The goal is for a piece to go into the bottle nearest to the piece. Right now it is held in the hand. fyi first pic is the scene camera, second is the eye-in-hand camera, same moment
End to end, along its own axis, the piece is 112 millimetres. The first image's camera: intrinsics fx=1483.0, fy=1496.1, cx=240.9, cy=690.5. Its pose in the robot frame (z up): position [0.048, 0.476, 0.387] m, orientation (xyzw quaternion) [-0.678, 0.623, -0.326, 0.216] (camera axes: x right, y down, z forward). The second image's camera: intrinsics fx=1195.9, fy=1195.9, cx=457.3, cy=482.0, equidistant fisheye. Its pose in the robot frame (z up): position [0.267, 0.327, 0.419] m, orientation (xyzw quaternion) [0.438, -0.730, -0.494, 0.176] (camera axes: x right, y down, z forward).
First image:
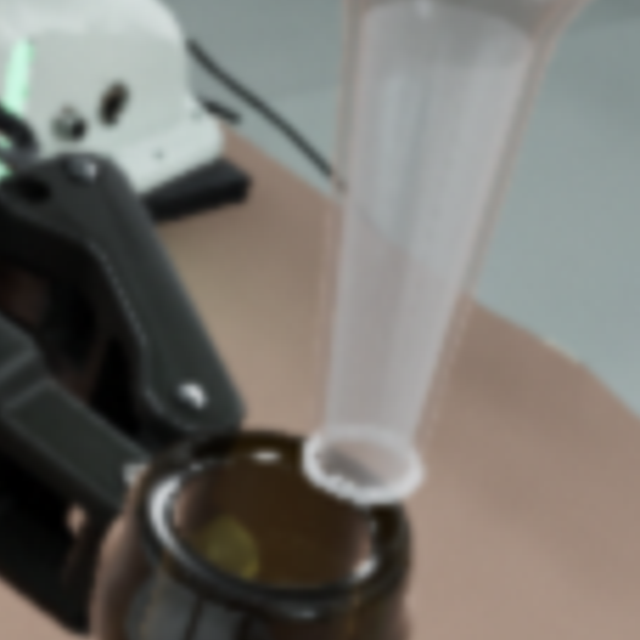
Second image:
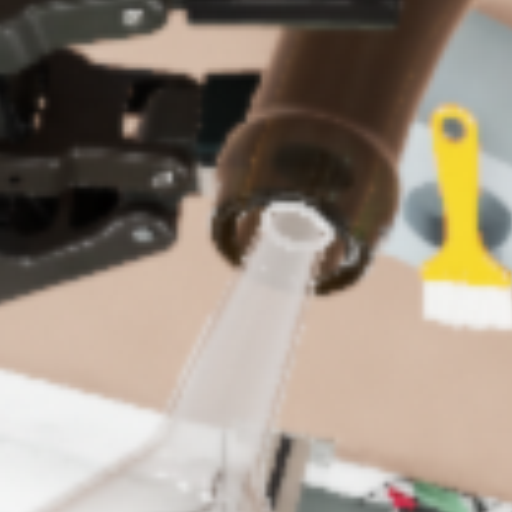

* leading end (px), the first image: [360, 469]
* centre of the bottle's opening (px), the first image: [275, 514]
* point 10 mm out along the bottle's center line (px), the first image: [295, 430]
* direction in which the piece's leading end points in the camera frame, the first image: [-0.11, 0.72, 0.68]
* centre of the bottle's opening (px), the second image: [288, 247]
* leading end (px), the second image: [297, 223]
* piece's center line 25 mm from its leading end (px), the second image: [247, 349]
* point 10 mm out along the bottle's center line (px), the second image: [273, 293]
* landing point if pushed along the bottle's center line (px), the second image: [301, 212]
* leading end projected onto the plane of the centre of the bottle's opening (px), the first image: [355, 488]
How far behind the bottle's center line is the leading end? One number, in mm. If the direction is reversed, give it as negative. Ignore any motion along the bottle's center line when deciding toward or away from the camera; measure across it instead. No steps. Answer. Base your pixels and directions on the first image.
8
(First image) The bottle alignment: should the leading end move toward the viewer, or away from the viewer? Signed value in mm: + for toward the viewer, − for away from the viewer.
8
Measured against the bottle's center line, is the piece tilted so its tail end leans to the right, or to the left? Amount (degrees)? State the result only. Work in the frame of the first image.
left, 4°
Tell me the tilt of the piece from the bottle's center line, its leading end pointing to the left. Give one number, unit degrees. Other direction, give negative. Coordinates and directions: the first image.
-4
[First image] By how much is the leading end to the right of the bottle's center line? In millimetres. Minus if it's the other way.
7
